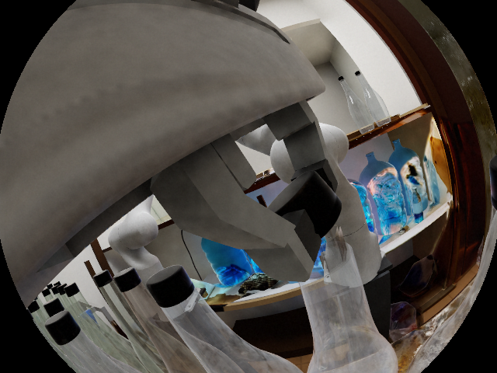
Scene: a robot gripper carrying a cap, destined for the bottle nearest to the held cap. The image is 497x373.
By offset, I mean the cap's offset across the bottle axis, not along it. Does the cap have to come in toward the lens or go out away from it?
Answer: out
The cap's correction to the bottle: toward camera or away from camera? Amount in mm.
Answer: Away from camera, 3.1 mm.
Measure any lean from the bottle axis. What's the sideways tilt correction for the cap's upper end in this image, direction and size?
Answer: Right, 20°
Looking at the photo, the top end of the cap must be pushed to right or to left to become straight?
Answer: right
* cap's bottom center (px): (313, 223)
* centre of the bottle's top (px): (315, 235)
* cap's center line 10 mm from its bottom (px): (298, 207)
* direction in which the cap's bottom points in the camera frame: [0.71, 0.71, 0.00]
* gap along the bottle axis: 7.1 mm
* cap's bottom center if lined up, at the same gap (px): (310, 222)
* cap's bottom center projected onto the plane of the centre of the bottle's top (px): (318, 237)
